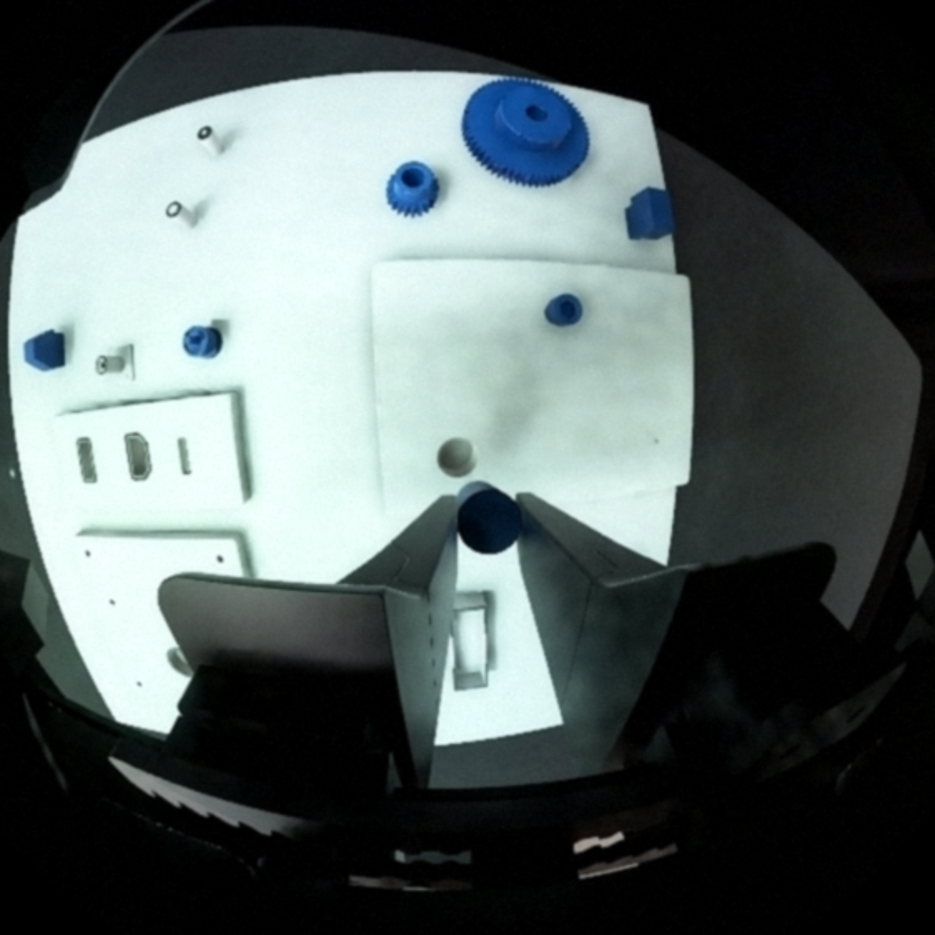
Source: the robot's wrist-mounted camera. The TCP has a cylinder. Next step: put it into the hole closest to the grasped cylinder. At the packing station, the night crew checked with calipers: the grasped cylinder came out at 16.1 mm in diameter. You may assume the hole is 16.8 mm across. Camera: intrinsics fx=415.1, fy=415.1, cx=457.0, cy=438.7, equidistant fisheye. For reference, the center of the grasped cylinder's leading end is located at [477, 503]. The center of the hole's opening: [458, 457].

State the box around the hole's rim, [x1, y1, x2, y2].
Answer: [437, 437, 478, 477]
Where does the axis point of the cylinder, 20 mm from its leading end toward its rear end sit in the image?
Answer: [481, 509]
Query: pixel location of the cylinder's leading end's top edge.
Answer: [477, 480]
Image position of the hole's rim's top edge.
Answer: [458, 437]
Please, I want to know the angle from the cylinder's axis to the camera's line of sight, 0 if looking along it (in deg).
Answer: 7
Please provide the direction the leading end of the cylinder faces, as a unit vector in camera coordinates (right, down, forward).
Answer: [-0.01, 0.06, 1.00]
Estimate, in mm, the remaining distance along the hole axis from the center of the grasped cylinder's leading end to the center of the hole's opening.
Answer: Can't tell exactly from nearly end-on: about 13 to 31 mm. A look from the side would settle it.
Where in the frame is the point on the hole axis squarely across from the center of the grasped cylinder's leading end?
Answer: [468, 472]
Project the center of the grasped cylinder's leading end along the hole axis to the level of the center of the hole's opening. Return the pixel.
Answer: [466, 484]
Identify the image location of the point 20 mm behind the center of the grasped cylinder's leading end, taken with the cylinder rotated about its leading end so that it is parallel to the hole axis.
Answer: [489, 522]
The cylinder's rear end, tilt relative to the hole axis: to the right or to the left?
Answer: left
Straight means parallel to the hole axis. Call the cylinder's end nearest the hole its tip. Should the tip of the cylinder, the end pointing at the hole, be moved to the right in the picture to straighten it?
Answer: No
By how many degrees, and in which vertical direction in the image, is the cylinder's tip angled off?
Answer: 13° down
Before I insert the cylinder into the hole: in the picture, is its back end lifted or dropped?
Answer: Lifted
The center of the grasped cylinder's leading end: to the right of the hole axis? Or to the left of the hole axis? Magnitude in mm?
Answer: 3.6 mm right
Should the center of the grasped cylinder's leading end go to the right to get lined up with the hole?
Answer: no
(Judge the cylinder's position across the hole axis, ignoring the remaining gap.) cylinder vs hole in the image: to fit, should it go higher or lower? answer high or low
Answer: high
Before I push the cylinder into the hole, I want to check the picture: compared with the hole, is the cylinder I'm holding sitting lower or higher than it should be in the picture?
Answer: lower
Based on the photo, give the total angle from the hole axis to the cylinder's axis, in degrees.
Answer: 15
